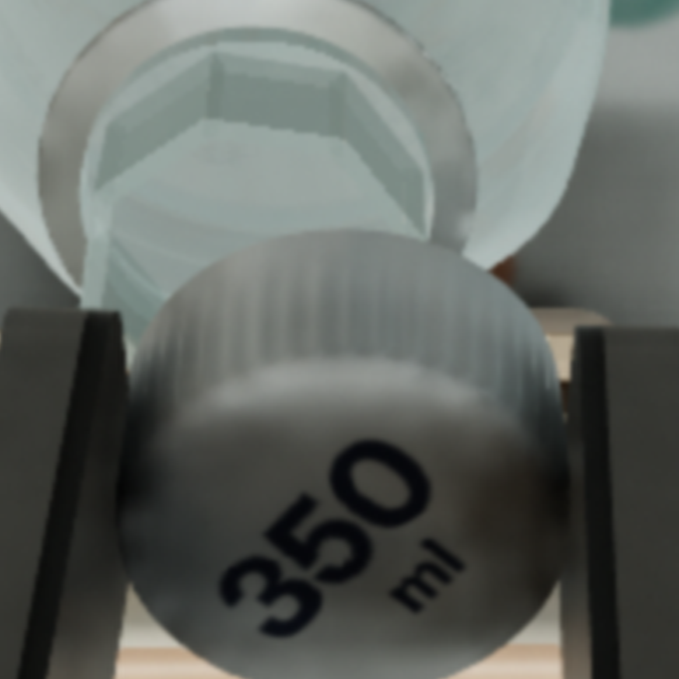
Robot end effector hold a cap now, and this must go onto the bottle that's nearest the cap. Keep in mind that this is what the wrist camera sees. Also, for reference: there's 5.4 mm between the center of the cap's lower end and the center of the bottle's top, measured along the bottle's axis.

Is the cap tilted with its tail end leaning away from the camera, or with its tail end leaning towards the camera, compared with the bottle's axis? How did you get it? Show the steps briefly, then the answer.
Leading end at [344, 403]
10 mm back along its center line: [345, 499]
If it were straight, that would be at [344, 482]
The difference has a component of 17.8 px away from the camera
At about 12.85 px/mm, that's 17.8 / 12.85 = 1.4 mm
Its tail end leans asin(1.4 / 10) = 8° that way, so its leading end points towards the camera
Answer: away

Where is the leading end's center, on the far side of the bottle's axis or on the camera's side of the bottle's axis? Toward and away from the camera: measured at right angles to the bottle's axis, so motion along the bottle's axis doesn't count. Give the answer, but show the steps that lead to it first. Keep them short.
Leading end at [344, 403], bottle at [251, 277]
Gap along the axis ≈ 5.4 mm
Pushed straight on, it lands at [345, 364]
Its miss has a component of 82.4 px away from the camera
Scale that way ≈ 12.55 px/mm
Offset = 82.4 / 12.55 = 6.6 mm
Answer: far side

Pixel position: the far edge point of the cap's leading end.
[335, 562]

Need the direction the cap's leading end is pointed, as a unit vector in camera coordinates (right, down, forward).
[-0.04, -0.63, 0.77]

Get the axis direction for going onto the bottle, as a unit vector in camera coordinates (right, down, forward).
[-0.04, -0.52, 0.85]

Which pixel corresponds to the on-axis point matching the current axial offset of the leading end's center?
[249, 315]
